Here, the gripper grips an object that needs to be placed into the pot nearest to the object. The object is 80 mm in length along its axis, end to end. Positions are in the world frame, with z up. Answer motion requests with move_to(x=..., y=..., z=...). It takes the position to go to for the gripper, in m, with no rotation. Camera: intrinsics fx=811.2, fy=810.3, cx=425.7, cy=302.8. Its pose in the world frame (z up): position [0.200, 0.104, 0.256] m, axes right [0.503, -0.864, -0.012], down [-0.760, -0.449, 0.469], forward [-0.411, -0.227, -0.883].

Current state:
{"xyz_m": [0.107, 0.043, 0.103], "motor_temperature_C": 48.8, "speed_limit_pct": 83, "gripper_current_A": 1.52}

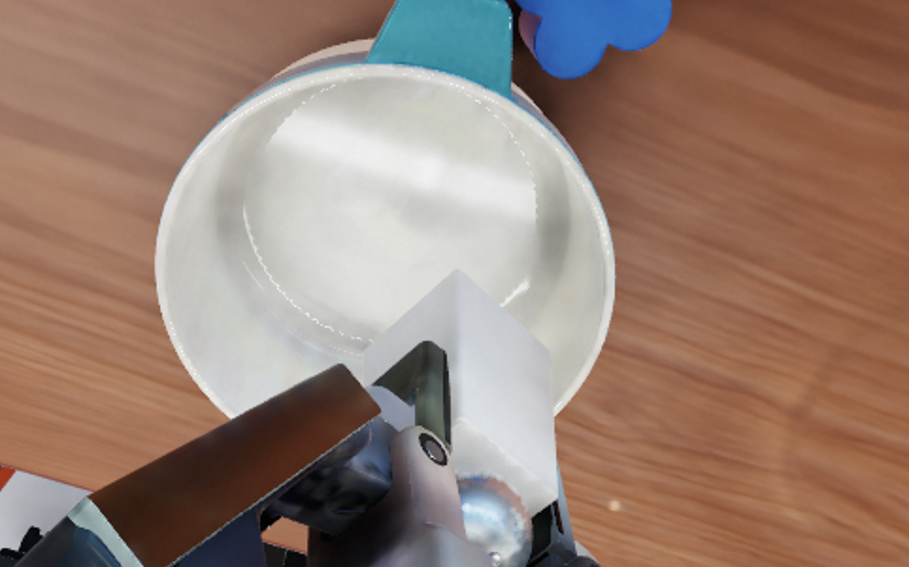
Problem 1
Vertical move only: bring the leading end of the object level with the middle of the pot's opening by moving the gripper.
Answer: move_to(x=0.107, y=0.043, z=0.091)
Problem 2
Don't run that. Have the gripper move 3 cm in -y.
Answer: move_to(x=0.107, y=0.013, z=0.103)
